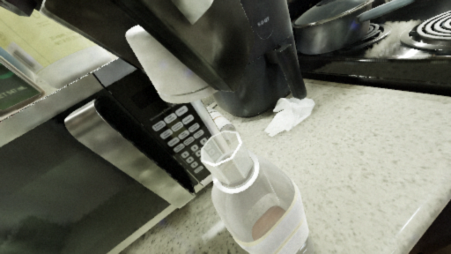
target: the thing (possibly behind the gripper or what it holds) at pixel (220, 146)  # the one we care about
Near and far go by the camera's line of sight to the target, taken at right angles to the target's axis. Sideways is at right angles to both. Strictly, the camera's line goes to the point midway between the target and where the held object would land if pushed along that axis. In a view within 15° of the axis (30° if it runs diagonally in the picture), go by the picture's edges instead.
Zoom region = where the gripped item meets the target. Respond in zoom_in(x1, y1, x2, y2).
zoom_in(100, 30, 290, 220)
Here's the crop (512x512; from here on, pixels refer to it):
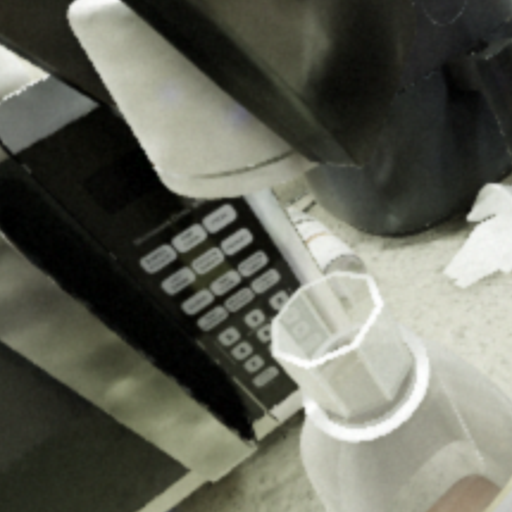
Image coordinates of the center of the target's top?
(324, 314)
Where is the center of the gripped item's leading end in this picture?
(259, 139)
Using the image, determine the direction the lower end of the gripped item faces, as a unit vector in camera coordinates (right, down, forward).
[0.23, 0.68, 0.69]
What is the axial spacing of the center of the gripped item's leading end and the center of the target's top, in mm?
37.1
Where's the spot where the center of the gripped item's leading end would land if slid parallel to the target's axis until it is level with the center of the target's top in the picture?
(350, 298)
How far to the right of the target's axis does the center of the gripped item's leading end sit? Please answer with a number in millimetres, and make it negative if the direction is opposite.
6.4
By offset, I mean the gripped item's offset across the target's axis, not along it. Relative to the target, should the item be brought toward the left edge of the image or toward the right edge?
It should be brought toward the left edge.
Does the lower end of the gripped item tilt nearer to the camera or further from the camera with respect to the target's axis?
further
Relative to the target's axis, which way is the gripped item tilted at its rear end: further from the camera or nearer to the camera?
nearer
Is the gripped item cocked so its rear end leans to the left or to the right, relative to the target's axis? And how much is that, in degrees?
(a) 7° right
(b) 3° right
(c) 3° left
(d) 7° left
a
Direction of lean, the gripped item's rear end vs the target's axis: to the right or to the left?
right
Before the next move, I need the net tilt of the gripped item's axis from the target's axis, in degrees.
13
